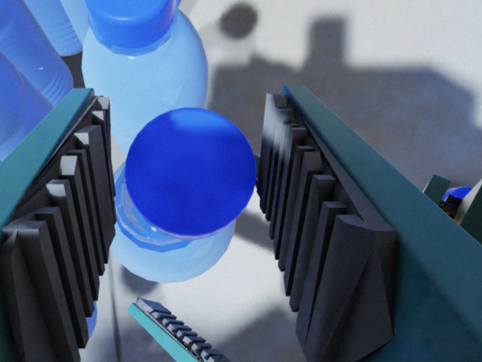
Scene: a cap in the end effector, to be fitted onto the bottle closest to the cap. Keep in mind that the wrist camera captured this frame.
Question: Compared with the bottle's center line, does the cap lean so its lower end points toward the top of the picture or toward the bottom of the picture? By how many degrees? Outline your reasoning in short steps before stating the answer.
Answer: Lower end at (190, 179)
10 mm back along its center line: (190, 171)
If it were straight, that would be at (190, 171)
The difference has a component of 0.6 px toward the top of the picture
At about 4.48 px/mm, that's 0.6 / 4.48 = 0.1 mm
Its top leans asin(0.1 / 10) = 1° that way, so its lower end points toward the bottom of the picture
Answer: Down, 1°
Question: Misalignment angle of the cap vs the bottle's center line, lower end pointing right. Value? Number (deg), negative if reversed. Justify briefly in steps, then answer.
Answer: Lower end at (190, 179)
10 mm back along its center line: (190, 171)
If it were straight, that would be at (190, 171)
The difference has a component of 0.2 px left
At about 4.56 px/mm, that's 0.2 / 4.56 = 0.0 mm
Its top leans asin(0.0 / 10) = 0° that way
Answer: 0
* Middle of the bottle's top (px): (159, 193)
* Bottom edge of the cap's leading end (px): (190, 240)
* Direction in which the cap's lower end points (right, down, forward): [0.01, 0.21, 0.98]
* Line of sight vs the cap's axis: 11°
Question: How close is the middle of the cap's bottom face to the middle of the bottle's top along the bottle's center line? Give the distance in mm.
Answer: Hard to tell when looking along the axis: about 8 to 19 mm. A look from the side would settle it.
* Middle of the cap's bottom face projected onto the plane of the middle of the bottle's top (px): (189, 186)
